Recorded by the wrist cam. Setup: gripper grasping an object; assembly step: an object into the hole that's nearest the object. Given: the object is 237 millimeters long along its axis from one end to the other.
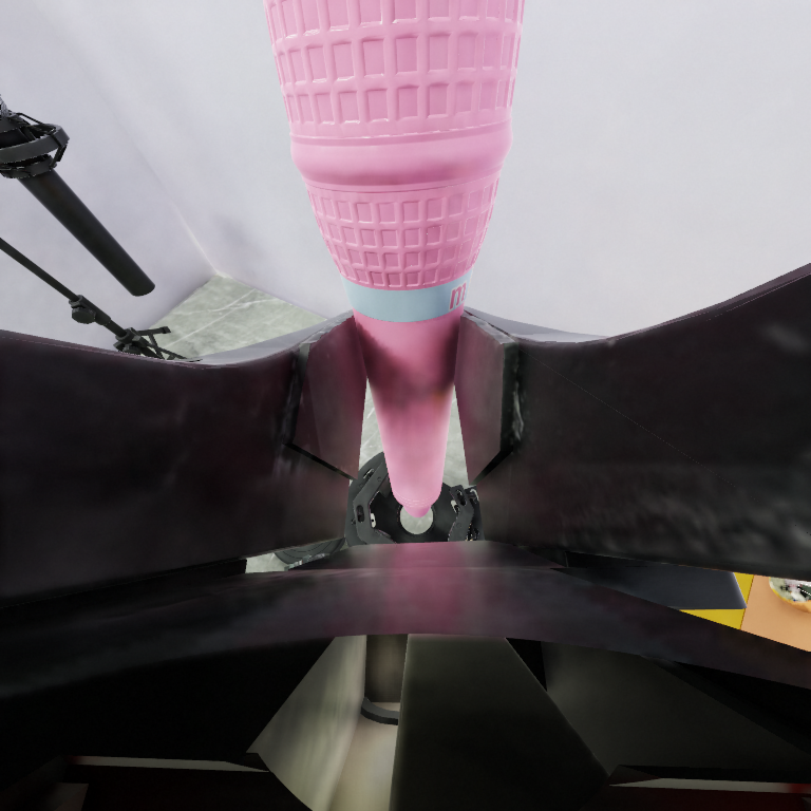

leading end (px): (417, 507)
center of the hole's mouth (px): (415, 515)
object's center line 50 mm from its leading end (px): (416, 474)
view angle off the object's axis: 22°
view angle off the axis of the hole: 7°
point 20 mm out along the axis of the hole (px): (415, 512)
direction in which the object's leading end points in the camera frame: [0.05, 0.66, 0.75]
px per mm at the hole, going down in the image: 1.3
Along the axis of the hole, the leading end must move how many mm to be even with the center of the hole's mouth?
Hard to tell from nearly end-on: probably 6 to 32 mm. A side view would help.
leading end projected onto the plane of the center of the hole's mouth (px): (418, 512)
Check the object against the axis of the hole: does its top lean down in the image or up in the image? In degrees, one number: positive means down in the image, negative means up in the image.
-14
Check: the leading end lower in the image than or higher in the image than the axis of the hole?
higher
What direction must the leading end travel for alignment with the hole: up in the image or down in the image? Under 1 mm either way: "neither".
down
